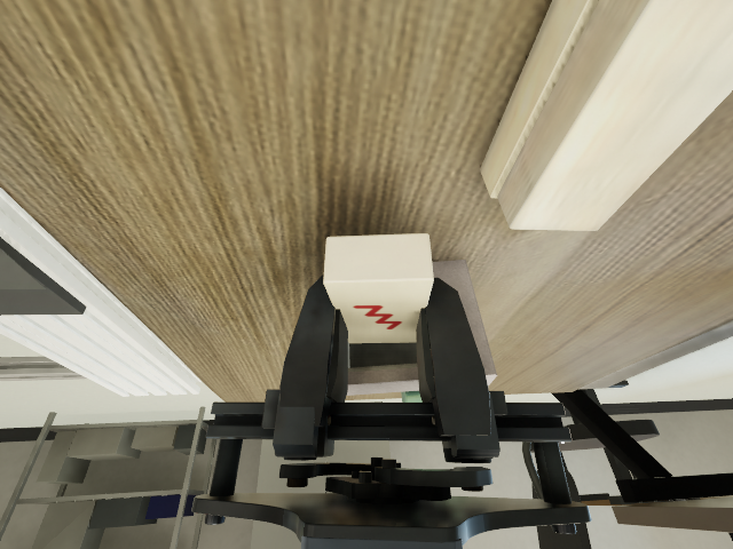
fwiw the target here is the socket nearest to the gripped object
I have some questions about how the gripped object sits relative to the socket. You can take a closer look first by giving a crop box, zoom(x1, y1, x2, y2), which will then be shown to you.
zoom(320, 210, 530, 420)
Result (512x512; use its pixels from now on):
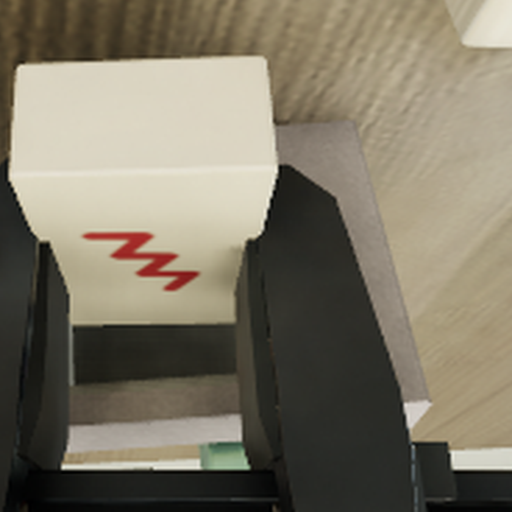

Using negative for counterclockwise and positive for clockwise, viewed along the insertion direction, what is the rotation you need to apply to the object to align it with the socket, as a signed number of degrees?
-3°

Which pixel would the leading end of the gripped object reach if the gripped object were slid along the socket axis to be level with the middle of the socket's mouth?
(154,292)

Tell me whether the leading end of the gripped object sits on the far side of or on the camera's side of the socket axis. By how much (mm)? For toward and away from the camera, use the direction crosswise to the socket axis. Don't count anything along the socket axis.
far side, 8 mm

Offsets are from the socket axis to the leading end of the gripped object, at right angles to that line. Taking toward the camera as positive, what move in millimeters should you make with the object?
8 mm

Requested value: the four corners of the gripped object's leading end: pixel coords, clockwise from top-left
(71,245), (234,242), (240,323), (69,326)

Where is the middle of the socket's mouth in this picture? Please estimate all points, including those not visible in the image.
(154,332)

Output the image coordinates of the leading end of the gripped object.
(153,283)

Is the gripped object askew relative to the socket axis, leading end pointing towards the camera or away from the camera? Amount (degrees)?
away, 7°

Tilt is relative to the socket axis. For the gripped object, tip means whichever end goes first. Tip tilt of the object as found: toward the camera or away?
As found, the tip is tilted 7° away from the camera.

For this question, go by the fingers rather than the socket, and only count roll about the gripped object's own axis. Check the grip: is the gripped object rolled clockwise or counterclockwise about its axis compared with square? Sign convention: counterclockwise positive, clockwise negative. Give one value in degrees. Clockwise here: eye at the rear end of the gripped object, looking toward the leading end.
1

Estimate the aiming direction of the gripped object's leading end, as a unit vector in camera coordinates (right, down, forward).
[0.06, 0.45, 0.89]

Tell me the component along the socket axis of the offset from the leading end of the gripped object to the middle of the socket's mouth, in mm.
4 mm

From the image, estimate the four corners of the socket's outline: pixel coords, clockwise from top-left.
(65,296), (237,283), (250,372), (67,385)

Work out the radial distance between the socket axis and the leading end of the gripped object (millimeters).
8 mm
